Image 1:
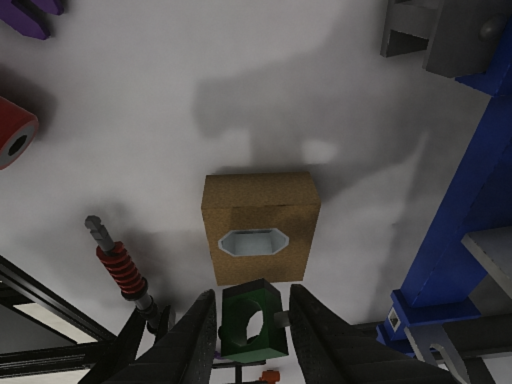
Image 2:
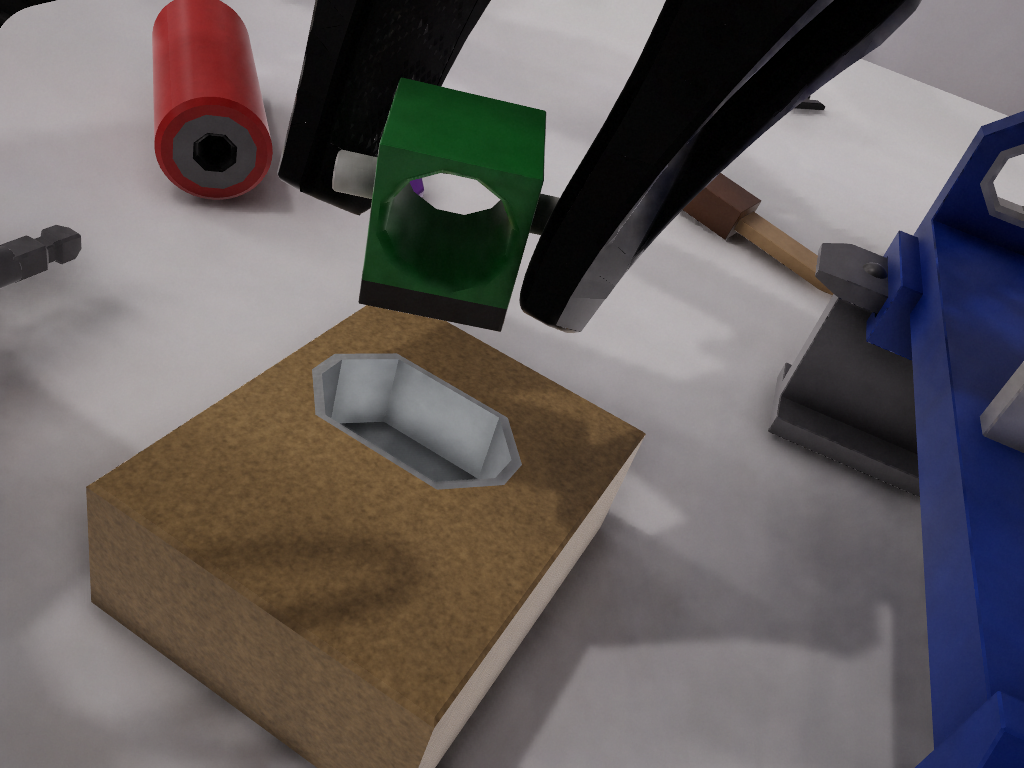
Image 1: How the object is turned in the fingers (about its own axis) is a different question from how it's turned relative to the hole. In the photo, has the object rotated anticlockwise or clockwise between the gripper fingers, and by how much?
It has rotated 27.9° anticlockwise between the fingers.

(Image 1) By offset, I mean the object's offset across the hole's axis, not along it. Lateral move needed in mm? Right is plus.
2.4 mm

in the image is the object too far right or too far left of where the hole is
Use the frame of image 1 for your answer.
too far left

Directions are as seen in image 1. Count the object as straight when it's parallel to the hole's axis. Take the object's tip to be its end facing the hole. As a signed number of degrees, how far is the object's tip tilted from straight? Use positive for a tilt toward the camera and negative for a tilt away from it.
+5.4°

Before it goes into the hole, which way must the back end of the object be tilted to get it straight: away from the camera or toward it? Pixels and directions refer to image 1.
The back end must be tilted 5.4° toward the camera.
